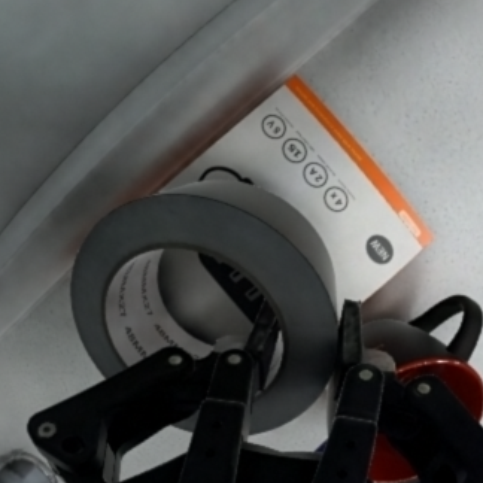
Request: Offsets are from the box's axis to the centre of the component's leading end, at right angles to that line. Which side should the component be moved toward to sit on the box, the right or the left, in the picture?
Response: right
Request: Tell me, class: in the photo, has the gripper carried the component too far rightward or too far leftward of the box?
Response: It has carried it too far leftward.
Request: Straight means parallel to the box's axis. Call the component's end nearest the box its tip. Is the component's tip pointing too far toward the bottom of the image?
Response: No
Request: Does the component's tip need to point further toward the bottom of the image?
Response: Yes
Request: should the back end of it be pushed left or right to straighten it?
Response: right
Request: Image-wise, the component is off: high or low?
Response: Low
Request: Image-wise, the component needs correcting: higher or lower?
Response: Higher
